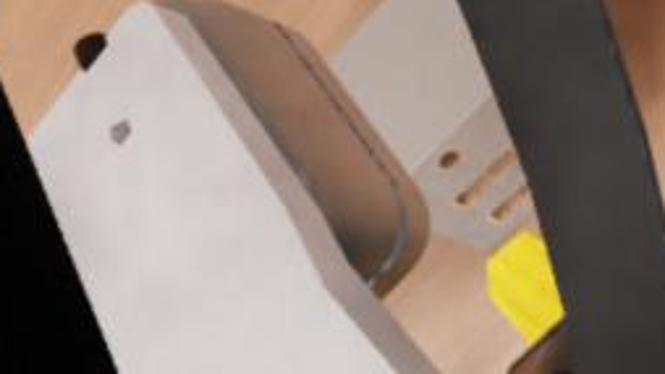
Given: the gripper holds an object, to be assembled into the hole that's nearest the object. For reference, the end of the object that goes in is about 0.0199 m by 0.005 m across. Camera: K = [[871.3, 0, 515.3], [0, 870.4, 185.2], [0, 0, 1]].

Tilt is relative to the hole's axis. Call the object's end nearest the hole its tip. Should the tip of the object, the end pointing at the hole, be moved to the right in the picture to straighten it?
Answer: Yes
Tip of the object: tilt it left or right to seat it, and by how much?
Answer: Right by 4.7°
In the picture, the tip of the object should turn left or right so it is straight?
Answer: right
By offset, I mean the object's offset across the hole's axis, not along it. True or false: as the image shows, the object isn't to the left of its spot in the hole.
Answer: False
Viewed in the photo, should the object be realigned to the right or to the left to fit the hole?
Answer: Right
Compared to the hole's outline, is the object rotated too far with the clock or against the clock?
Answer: with
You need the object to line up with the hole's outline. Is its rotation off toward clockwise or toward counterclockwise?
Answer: It's off toward clockwise.
